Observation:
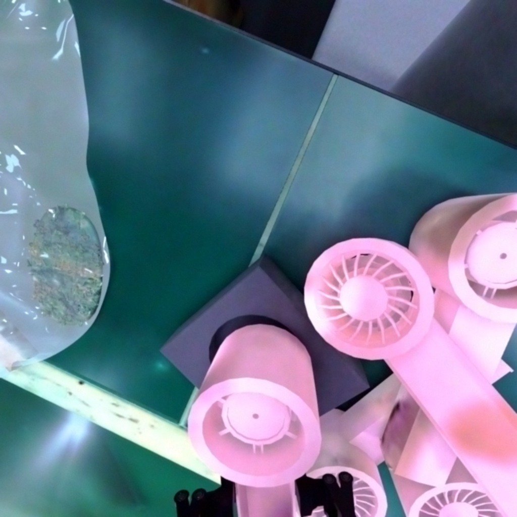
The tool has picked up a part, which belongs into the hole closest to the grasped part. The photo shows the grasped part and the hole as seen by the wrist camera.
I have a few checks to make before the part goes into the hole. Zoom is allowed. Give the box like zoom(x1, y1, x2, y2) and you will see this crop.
zoom(170, 260, 390, 480)
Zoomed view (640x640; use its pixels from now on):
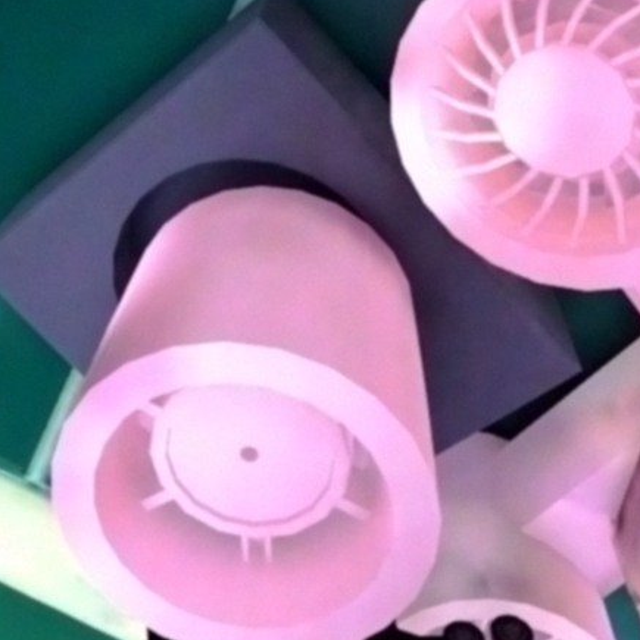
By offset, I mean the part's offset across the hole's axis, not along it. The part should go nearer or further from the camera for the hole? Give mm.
Further, 1.2 mm.
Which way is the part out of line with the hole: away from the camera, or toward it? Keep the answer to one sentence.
It is out of line toward the camera.
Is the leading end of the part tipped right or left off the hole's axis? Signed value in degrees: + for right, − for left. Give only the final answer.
-1
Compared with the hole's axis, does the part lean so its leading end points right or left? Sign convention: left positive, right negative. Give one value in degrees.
1
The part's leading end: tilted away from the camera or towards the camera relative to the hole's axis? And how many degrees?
1° away
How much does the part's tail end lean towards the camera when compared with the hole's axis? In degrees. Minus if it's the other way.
1
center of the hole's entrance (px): (248, 287)
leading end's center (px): (271, 314)
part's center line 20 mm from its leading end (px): (260, 381)
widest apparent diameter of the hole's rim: 284 px
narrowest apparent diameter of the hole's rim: 241 px
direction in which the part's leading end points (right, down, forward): [0.12, -0.25, 0.96]
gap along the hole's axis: 8.4 mm
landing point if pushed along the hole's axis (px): (275, 289)
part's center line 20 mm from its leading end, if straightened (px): (257, 381)
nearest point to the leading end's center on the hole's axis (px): (242, 311)
